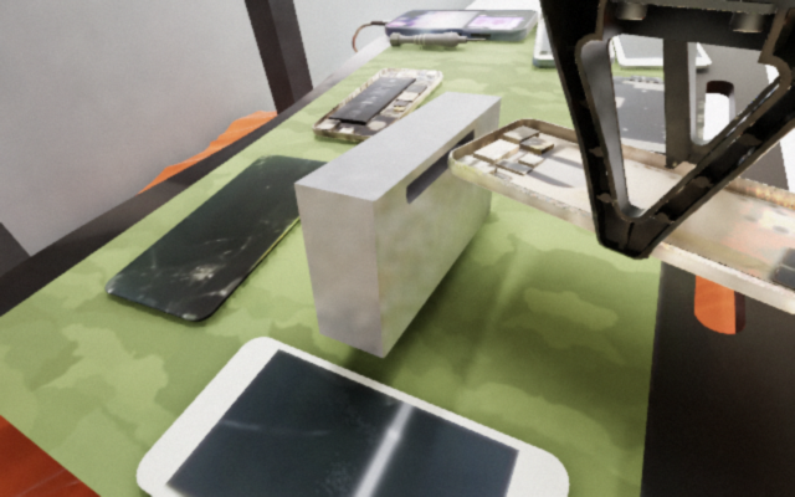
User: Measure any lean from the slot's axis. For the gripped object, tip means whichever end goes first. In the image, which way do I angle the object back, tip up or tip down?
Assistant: Tip down
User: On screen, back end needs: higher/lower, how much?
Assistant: Higher, 10°
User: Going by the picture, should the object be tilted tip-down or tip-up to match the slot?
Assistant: tip-down
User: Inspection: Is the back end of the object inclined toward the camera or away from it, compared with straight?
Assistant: The back end is inclined 12° toward the camera.
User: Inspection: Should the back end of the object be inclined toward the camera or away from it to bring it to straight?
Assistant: The back end should be inclined 12° away from the camera.
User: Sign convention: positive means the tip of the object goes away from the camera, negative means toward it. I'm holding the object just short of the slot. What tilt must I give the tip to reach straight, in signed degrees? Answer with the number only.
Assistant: -12
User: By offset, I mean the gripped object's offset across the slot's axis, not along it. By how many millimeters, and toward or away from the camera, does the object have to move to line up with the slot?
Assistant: 25 mm toward the camera.
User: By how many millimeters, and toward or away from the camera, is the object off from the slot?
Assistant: 25 mm away from the camera.
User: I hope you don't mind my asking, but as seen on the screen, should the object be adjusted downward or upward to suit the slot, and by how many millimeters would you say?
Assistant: Downward, 11 mm
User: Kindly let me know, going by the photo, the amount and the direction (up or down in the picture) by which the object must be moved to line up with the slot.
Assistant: Down, 11 mm
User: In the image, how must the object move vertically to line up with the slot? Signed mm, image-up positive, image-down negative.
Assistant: -11 mm
